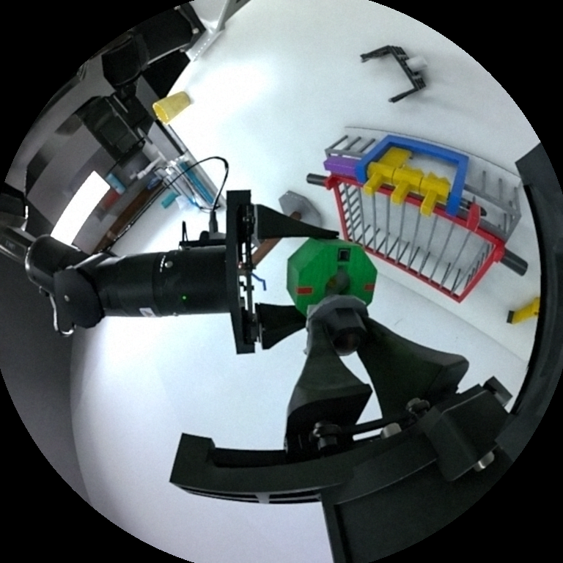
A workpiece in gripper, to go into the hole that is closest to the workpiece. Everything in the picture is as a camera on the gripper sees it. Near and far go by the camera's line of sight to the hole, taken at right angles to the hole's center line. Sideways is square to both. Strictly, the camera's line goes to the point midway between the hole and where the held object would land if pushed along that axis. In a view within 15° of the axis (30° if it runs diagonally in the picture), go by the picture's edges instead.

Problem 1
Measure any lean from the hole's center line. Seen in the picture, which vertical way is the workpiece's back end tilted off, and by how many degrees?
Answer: Down, 14°
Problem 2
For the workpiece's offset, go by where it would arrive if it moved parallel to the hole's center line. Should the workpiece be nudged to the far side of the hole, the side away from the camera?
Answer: Yes
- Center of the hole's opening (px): [339, 289]
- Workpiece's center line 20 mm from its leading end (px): [340, 328]
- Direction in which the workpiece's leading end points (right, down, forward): [-0.06, -0.54, 0.84]
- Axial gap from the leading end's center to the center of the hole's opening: 15.3 mm
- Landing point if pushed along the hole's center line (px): [324, 298]
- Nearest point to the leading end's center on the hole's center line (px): [349, 297]
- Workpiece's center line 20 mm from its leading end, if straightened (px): [345, 321]
